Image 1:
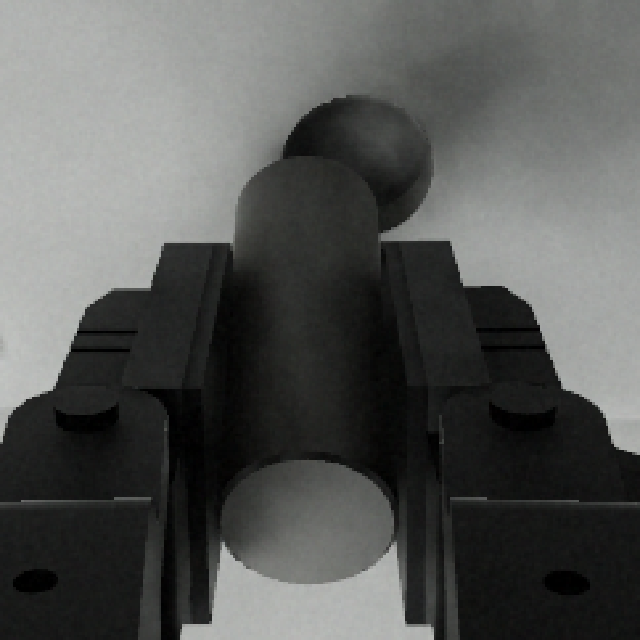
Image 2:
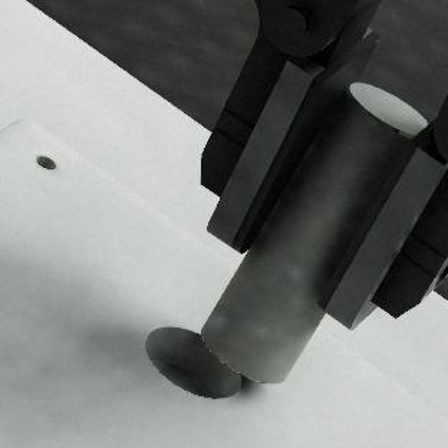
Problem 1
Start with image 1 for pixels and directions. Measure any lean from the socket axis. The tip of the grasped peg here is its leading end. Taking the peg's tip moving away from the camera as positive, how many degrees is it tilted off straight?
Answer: -10°

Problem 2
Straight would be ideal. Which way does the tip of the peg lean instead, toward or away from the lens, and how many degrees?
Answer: Toward the lens, 10°

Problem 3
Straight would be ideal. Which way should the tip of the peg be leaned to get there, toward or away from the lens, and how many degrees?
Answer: Away from the lens, 10°

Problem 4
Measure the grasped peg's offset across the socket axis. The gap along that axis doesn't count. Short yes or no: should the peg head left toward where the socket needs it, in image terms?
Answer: No

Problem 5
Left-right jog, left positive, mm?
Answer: -5.7 mm

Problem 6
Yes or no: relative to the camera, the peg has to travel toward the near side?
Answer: Yes

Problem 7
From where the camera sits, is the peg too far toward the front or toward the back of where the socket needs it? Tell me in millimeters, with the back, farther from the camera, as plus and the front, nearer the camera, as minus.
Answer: +4.1 mm
